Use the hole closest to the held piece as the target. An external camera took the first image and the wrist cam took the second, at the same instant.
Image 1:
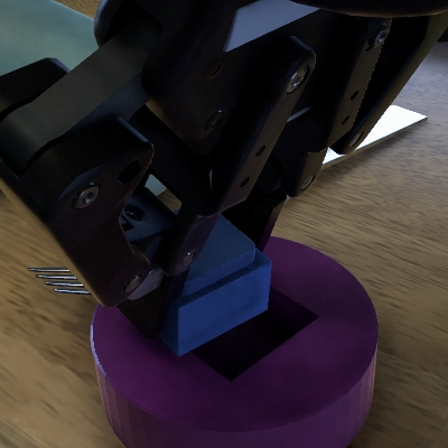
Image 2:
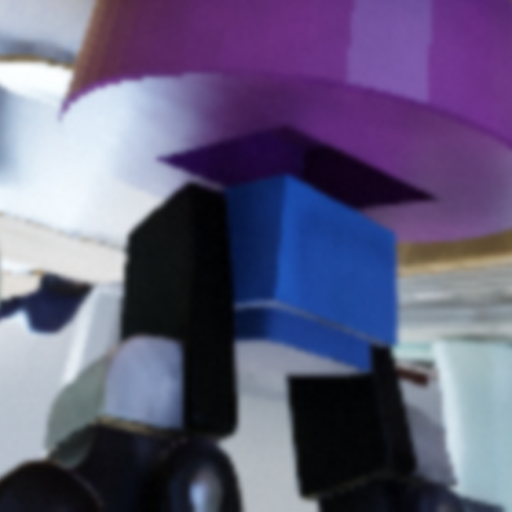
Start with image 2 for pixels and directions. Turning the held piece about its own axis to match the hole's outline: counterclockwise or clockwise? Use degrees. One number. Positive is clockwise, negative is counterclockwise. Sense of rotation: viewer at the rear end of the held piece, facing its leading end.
-6

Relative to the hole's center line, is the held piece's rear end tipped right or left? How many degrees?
3° right

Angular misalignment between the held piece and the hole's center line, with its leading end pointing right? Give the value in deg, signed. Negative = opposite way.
-3

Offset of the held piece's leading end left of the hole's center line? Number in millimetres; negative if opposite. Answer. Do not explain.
1.8

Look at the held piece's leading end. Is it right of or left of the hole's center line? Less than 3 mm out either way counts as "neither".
neither

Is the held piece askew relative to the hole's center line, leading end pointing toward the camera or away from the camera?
away

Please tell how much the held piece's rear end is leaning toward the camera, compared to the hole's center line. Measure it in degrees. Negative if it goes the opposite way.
5

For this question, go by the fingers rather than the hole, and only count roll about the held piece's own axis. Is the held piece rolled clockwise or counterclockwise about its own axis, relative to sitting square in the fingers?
clockwise

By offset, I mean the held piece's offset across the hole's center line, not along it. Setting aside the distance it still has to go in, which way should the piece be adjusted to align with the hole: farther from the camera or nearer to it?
Nearer
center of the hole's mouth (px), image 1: (231, 317)
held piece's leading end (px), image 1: (191, 300)
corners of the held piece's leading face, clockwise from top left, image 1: (116, 290), (201, 249), (268, 309), (178, 358)
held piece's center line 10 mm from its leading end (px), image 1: (191, 275)
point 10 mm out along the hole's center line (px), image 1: (230, 291)
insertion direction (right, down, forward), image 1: [0.09, 0.82, 0.57]
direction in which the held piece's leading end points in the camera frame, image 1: [0.02, 0.78, 0.63]
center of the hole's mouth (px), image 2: (292, 178)
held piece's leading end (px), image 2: (277, 218)
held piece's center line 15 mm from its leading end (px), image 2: (269, 303)
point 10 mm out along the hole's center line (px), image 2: (284, 236)
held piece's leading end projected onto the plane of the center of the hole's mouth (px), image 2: (280, 194)
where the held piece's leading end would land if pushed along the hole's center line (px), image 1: (192, 310)
